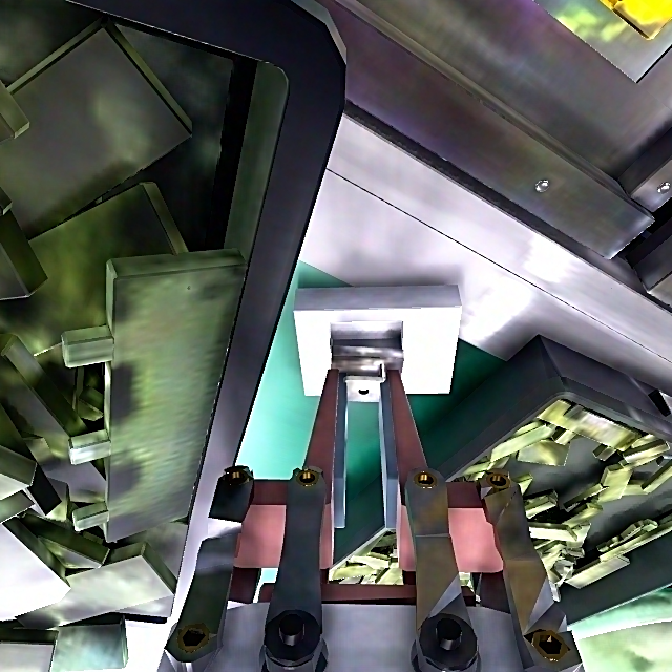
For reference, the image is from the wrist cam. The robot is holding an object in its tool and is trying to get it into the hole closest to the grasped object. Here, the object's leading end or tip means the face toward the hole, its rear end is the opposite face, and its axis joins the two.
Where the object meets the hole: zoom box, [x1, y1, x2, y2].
[270, 270, 430, 430]
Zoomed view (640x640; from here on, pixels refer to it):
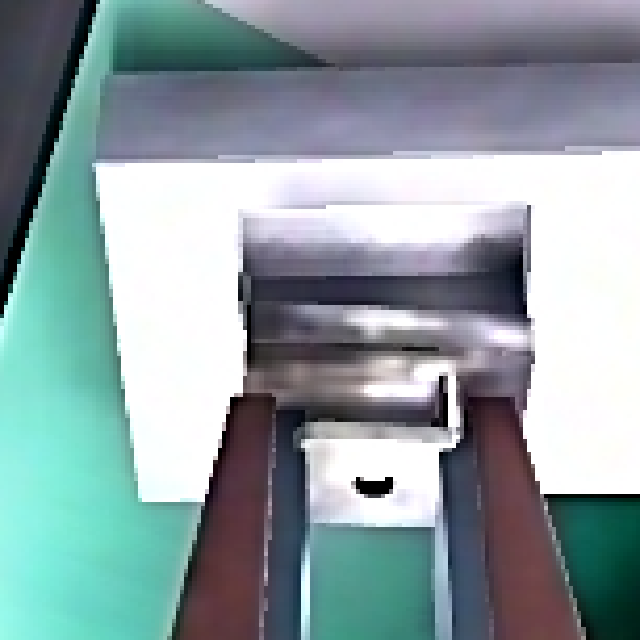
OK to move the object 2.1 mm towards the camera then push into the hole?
Not yet. Turn the object 5° counterclockwise, as seen from its rear end. Then make that move, and guide it straight in.
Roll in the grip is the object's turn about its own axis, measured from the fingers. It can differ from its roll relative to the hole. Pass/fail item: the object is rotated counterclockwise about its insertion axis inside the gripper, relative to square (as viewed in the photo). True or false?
False
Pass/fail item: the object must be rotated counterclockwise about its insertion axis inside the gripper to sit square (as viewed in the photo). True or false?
True
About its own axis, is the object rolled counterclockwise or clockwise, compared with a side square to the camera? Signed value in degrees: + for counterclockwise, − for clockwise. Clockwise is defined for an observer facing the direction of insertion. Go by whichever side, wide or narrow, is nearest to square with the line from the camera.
-5
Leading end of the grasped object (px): [384, 363]
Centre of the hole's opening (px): [383, 270]
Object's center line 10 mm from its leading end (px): [385, 444]
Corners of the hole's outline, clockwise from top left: [231, 209], [534, 202], [527, 329], [241, 335]
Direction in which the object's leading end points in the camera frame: [0.03, -0.71, 0.70]
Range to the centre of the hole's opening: 21.7 cm
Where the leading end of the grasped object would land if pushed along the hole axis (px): [382, 286]
